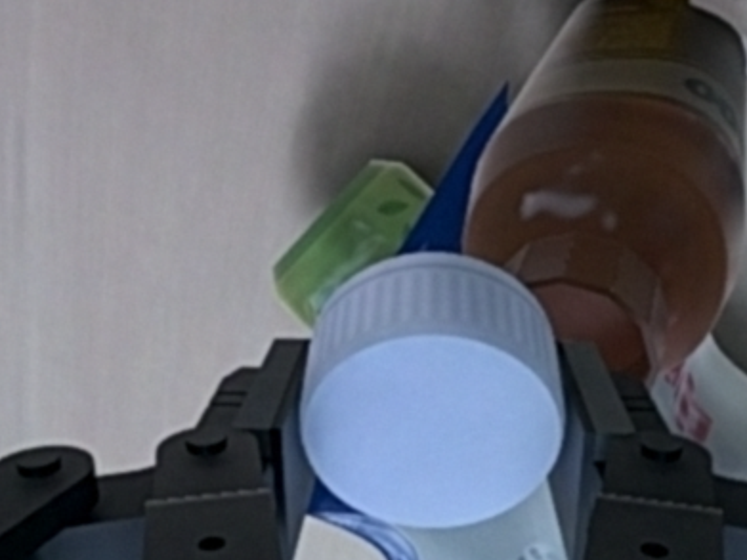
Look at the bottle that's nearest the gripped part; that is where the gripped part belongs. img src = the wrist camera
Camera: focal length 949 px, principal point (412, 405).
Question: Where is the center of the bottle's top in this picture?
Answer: (562, 360)
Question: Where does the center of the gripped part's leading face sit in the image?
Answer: (432, 353)
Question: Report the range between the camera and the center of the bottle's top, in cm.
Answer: 16.8 cm
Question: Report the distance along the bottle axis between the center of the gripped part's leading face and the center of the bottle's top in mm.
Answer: 17 mm
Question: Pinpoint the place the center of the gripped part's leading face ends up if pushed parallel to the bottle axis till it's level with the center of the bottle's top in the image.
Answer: (458, 301)
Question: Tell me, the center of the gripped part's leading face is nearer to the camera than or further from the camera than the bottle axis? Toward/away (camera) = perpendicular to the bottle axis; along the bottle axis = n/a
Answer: nearer
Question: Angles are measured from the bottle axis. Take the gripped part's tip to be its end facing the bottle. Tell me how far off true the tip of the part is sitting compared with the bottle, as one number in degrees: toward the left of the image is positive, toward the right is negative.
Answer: 16°
